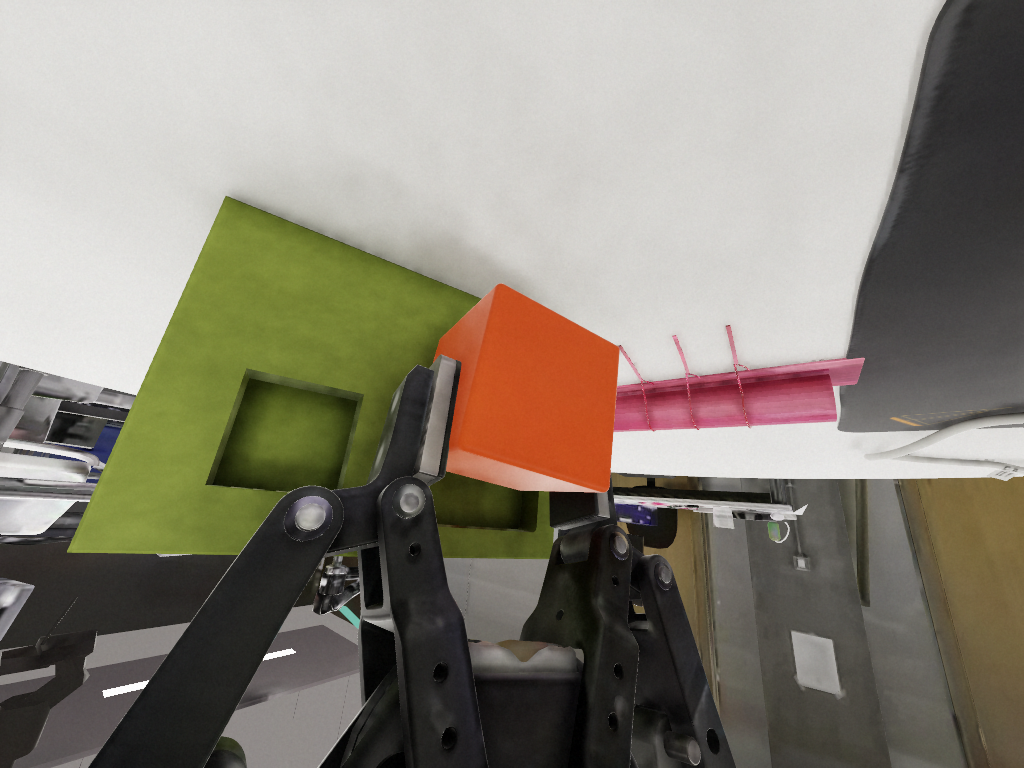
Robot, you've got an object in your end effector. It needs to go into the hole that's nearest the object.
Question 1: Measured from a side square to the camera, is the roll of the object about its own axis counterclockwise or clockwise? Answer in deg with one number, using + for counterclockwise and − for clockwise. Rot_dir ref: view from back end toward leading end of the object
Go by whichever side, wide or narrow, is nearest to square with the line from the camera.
-36.0
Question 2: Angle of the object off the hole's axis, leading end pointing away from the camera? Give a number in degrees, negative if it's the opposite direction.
0.5
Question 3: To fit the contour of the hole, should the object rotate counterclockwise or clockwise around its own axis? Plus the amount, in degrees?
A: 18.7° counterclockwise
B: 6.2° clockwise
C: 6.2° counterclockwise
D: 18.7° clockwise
C
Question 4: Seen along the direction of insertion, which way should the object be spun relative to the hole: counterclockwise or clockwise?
It should be spun counterclockwise.
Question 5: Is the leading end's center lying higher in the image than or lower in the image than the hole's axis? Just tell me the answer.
Higher
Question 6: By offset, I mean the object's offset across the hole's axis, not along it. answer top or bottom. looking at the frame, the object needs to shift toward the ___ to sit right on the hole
bottom
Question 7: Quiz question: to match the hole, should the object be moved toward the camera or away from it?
Away from it
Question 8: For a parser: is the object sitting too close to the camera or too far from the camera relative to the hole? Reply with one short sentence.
It is too close to the camera.
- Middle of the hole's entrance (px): (491,465)
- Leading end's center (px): (480,415)
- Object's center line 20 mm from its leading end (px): (505,405)
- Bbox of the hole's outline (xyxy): [423, 393, 543, 532]
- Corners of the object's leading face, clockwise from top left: (439,337), (539,380), (520,491), (402,460)
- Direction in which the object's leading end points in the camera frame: [-0.52, 0.24, 0.82]
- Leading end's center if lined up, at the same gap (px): (502,464)
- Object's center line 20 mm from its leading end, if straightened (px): (505,406)
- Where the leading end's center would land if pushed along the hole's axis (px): (470,418)
